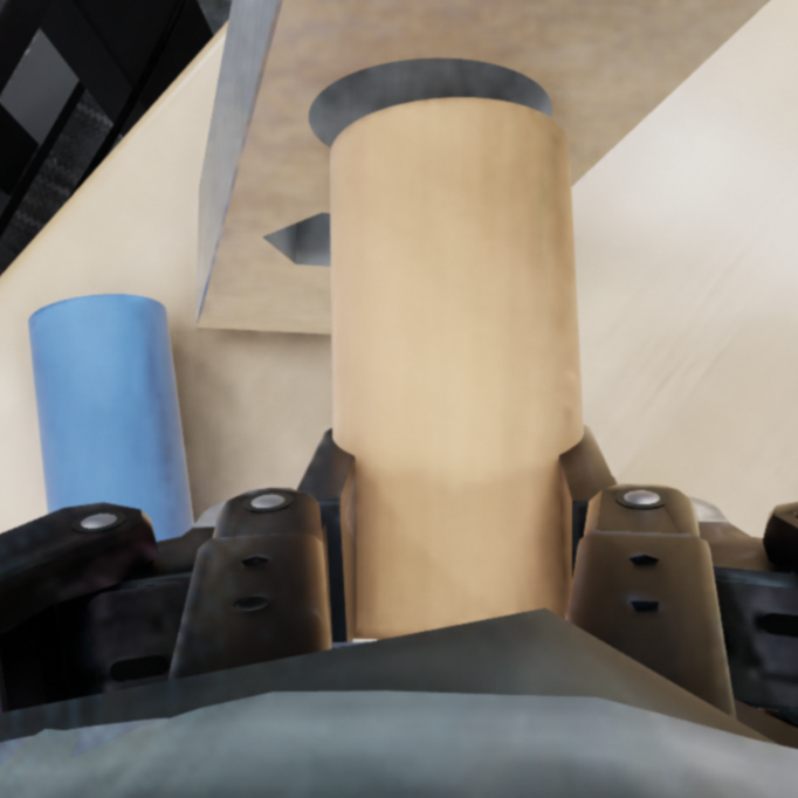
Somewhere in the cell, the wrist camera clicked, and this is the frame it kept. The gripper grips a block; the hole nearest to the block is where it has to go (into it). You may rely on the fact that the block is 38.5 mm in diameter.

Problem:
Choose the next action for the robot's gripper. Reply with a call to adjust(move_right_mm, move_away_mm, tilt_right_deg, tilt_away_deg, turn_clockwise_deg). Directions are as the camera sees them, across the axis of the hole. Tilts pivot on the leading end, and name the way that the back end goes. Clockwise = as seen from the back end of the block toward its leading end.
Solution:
adjust(-2.9, -0.1, -1, 0, 0)
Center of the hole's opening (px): x=430, y=119
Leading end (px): x=448, y=151
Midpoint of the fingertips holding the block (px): x=458, y=486
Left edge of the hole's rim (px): x=307, y=123
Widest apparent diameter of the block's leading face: 239 px
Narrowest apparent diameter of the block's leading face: 101 px
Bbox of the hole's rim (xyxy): [308, 57, 552, 168]
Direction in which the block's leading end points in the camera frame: [-0.02, -0.98, 0.18]
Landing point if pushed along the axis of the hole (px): x=448, y=119
